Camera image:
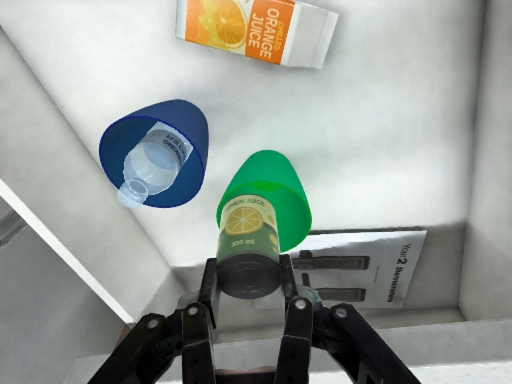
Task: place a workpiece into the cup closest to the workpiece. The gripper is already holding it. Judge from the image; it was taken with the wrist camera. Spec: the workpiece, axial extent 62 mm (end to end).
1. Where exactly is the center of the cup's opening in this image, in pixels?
(263, 221)
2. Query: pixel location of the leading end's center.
(248, 215)
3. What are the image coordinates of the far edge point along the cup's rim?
(258, 253)
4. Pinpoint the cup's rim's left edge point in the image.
(217, 215)
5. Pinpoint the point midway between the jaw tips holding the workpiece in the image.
(248, 265)
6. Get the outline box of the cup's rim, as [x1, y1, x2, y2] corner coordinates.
[218, 183, 310, 253]
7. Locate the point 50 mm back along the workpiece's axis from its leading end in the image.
(248, 263)
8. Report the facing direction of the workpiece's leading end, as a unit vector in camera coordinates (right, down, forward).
[-0.02, -0.56, 0.83]
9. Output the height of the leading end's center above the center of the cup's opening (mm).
3.1 mm
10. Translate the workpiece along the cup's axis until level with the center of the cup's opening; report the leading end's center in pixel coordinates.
(248, 212)
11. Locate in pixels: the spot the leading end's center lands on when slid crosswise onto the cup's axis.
(263, 224)
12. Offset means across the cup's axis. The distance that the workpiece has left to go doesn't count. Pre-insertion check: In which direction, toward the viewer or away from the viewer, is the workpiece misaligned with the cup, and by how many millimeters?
Toward the viewer, 7.5 mm
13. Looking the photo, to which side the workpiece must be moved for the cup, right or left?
Right
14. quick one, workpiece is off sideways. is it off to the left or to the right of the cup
to the left
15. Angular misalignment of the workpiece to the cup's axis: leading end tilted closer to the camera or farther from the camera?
Farther
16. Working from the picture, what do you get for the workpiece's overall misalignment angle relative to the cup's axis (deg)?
6 deg
